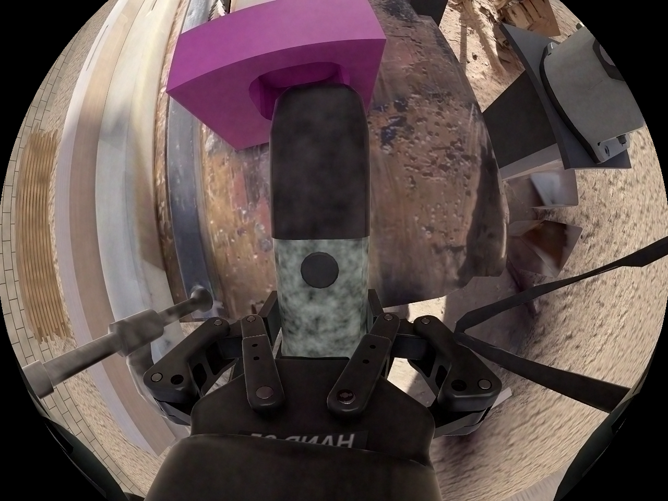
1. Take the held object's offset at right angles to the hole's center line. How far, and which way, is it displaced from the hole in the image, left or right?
11.3 mm right

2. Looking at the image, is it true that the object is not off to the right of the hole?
No

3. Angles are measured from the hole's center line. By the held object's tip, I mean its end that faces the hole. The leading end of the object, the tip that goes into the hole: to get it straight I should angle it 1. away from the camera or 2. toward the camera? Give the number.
1

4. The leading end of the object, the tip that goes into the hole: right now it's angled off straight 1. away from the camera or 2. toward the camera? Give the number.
2

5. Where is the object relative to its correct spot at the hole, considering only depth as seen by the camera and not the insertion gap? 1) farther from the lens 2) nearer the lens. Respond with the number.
2

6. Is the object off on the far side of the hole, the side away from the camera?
No

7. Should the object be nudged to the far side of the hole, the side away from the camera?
Yes

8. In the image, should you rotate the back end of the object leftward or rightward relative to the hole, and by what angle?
Rightward, 8°

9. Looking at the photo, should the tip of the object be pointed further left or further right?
It should be pointed further left.
